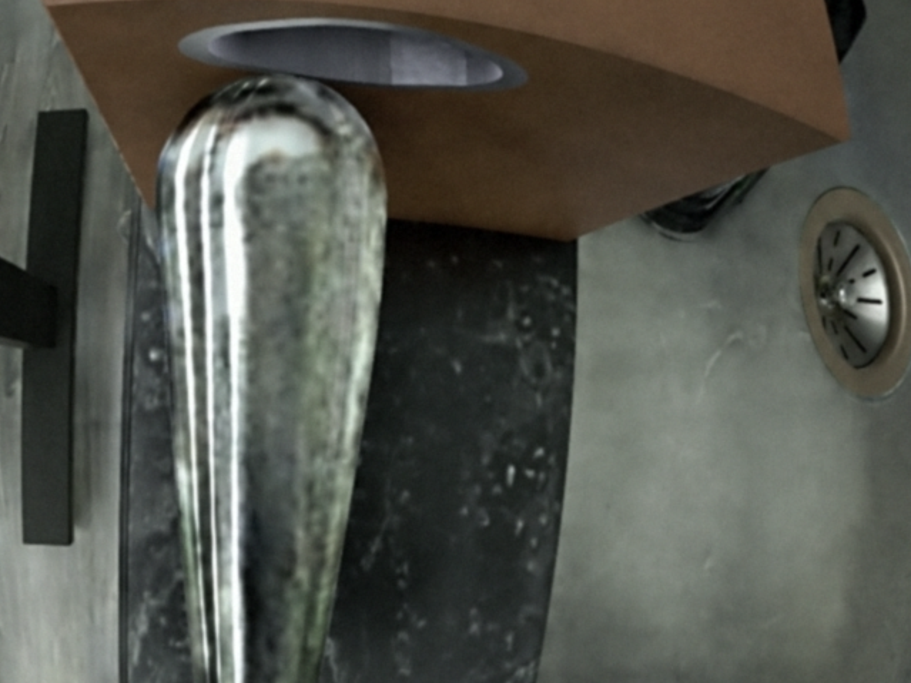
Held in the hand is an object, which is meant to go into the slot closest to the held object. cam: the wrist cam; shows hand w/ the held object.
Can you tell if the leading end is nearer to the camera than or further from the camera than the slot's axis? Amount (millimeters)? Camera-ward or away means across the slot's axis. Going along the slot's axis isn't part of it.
4.0 mm further

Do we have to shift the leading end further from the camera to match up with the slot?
No

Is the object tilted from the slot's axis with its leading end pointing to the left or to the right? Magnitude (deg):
1° right

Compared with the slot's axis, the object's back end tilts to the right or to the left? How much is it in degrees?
1° left

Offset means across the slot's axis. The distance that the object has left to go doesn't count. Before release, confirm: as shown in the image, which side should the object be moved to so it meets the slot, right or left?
Right

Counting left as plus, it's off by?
7.6 mm

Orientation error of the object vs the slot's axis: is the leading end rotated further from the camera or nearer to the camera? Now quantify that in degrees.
4° nearer

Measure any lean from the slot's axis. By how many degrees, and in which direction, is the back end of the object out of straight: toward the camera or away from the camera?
4°, away from the camera
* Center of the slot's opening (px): (359, 56)
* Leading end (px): (279, 78)
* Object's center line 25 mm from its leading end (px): (270, 321)

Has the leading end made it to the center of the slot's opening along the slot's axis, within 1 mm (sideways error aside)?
Yes
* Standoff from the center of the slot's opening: 0.7 mm
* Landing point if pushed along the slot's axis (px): (279, 71)
